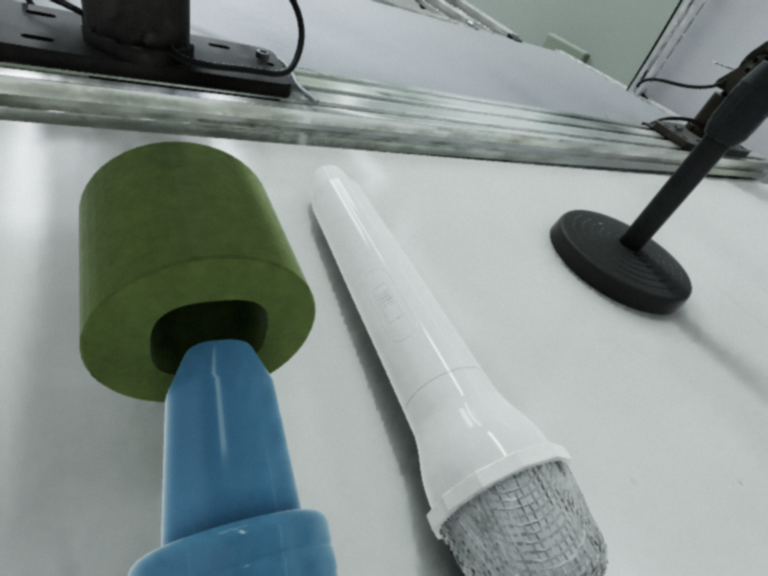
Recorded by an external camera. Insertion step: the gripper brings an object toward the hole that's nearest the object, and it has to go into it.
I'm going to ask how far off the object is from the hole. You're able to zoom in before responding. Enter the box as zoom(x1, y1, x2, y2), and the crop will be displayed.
zoom(0, 126, 450, 576)
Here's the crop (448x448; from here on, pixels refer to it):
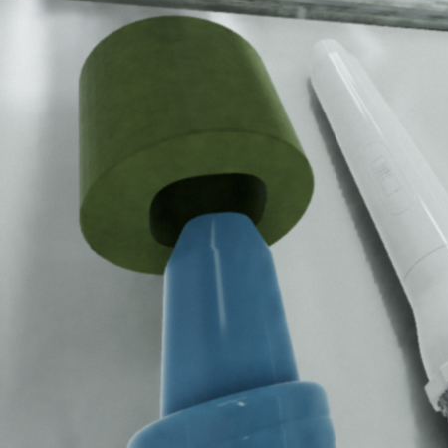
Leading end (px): [216, 230]
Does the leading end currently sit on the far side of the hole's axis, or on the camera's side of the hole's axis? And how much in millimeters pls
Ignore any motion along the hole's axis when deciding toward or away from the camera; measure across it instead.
Far side, 3 mm
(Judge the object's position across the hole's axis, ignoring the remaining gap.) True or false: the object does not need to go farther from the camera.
True
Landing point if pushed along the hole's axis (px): [213, 219]
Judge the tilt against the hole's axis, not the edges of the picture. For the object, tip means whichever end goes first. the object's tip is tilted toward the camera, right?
yes
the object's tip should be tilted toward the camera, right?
no
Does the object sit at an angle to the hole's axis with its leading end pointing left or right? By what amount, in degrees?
Right, 6.9 degrees
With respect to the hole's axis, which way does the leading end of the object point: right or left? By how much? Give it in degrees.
Right, 6.9 degrees
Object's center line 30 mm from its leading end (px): [230, 377]
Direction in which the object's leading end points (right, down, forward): [-0.28, -0.81, 0.52]
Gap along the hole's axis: 3 mm
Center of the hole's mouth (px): [211, 212]
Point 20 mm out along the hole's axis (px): [230, 292]
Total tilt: 10.9 degrees
